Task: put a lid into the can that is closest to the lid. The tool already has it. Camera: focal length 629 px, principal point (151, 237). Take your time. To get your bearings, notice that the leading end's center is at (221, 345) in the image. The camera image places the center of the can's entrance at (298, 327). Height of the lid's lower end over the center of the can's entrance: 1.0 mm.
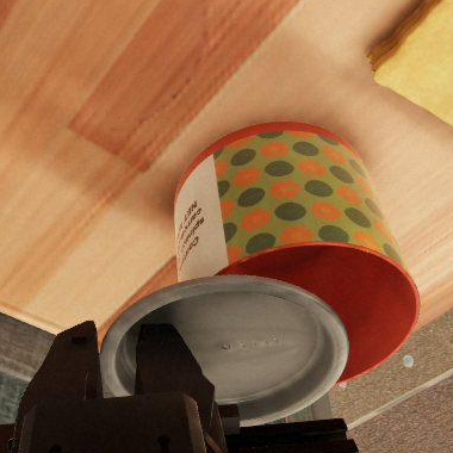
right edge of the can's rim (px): (416, 310)
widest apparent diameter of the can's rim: 232 px
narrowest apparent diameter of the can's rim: 142 px
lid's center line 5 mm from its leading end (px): (222, 359)
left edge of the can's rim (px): (186, 343)
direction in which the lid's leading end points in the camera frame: [0.00, -0.68, 0.73]
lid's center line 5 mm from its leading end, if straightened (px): (222, 359)
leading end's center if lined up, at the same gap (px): (299, 330)
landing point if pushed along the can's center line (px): (220, 342)
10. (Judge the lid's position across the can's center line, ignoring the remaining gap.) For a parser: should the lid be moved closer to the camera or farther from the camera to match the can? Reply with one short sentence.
It should be moved closer to the camera.
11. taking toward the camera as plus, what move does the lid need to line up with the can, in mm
+1.4 mm
